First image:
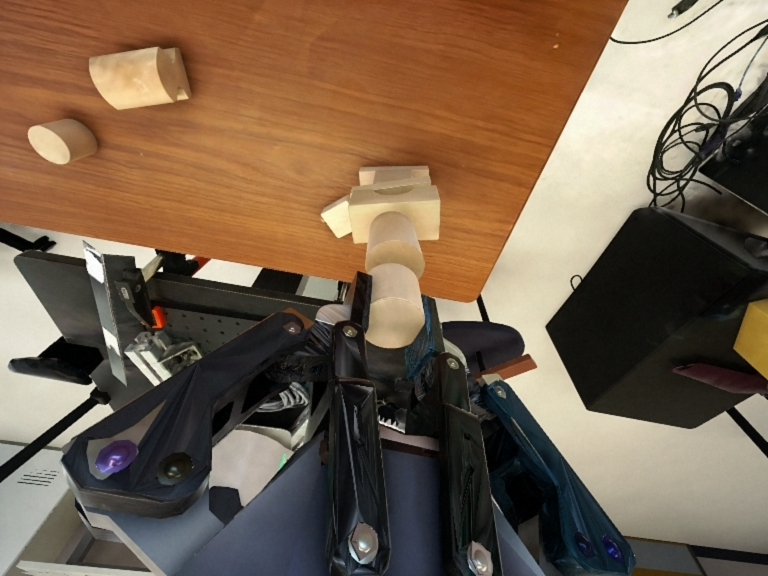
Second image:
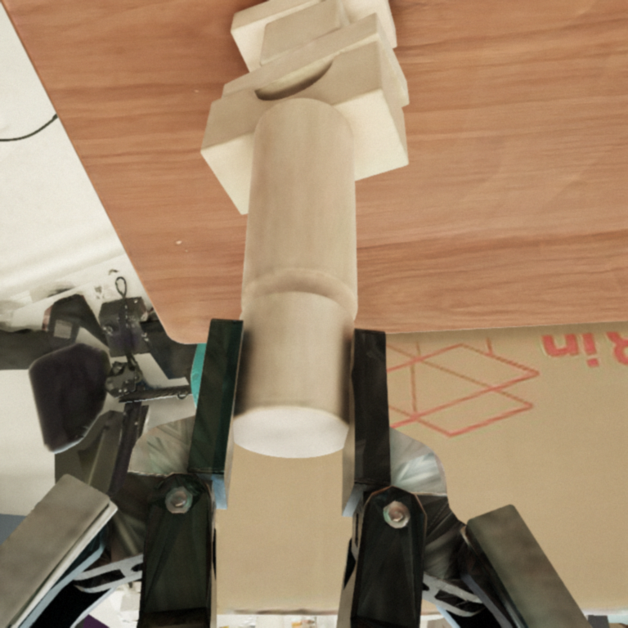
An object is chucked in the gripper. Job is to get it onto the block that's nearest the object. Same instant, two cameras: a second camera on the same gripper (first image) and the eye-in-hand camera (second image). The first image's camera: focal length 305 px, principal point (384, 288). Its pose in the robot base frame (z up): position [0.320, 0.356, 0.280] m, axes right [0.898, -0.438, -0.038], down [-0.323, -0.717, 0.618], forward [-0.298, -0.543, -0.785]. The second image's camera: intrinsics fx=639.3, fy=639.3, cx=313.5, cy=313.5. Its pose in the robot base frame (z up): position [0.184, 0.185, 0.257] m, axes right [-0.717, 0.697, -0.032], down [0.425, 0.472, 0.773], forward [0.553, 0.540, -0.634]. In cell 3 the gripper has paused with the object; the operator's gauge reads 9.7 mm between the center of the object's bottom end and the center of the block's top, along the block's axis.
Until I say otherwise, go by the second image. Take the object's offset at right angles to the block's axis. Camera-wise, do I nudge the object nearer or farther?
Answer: farther

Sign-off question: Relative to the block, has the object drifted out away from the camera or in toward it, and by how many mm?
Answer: In toward the camera, 6.1 mm

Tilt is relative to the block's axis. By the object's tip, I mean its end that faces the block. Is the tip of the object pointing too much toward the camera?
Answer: Yes

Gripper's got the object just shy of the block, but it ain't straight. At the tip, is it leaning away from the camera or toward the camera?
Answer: Toward
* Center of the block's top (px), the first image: (394, 267)
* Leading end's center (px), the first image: (390, 287)
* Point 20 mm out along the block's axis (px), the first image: (394, 290)
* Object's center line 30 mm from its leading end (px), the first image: (391, 325)
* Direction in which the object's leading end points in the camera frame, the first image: [0.00, -0.55, 0.84]
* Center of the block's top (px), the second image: (299, 309)
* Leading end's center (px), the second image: (297, 323)
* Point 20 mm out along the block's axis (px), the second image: (295, 371)
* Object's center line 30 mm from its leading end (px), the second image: (289, 435)
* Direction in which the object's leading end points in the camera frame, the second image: [0.04, -0.83, 0.56]
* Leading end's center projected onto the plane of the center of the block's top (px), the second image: (298, 294)
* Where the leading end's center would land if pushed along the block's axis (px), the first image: (390, 275)

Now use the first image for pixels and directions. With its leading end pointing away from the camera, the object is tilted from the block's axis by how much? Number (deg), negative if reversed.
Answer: 5

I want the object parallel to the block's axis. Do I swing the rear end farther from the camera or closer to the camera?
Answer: Farther
